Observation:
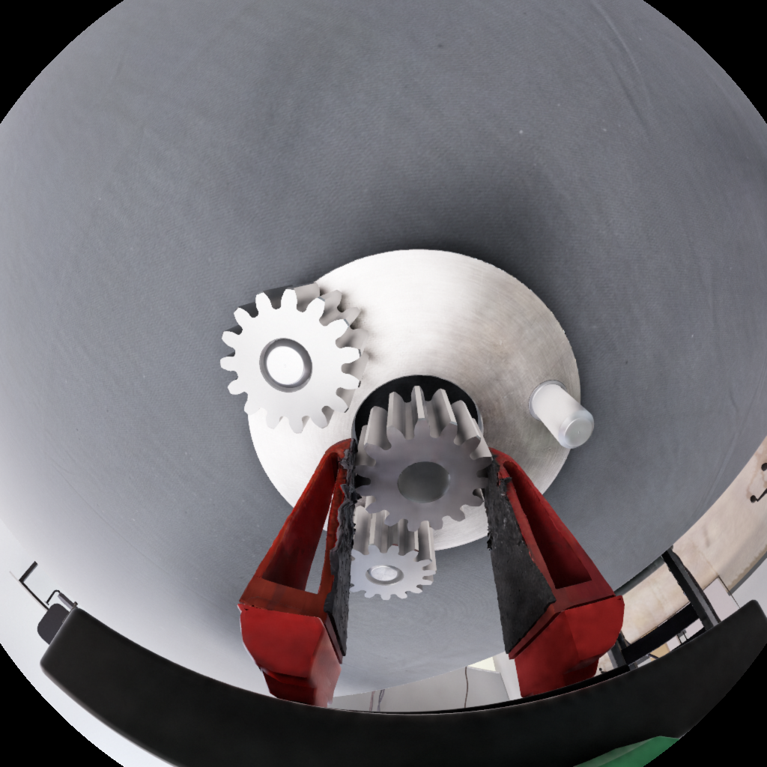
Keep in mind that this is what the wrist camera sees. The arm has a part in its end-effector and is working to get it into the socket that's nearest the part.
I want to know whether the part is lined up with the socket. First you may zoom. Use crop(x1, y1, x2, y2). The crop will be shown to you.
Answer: crop(270, 330, 530, 590)
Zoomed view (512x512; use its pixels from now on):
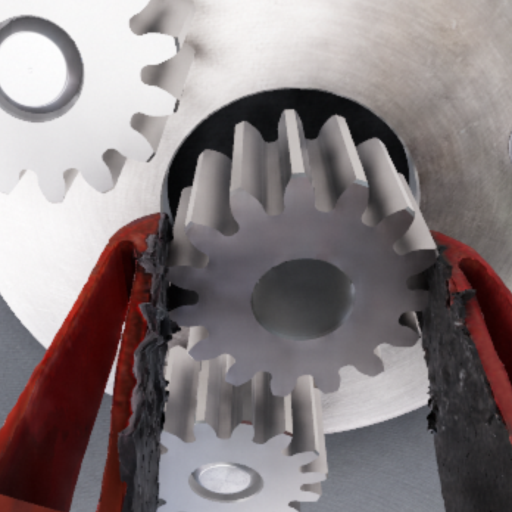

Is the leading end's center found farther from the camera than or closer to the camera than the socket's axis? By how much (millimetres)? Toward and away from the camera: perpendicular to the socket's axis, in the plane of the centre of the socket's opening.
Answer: closer, 3 mm

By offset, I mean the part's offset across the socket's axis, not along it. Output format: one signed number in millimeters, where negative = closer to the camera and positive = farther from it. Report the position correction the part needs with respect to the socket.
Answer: 3

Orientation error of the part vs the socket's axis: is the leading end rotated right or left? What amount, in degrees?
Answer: 0 degrees

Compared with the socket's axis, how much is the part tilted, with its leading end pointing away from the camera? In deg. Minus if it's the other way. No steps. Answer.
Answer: 1
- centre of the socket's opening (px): [291, 211]
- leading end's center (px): [294, 217]
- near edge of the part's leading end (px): [283, 109]
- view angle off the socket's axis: 31 degrees
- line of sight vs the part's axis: 30 degrees
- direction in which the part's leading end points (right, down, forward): [0.05, -0.34, 0.94]
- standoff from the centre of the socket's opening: 7 mm
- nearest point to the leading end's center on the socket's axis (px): [293, 229]
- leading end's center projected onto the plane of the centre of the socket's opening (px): [292, 199]
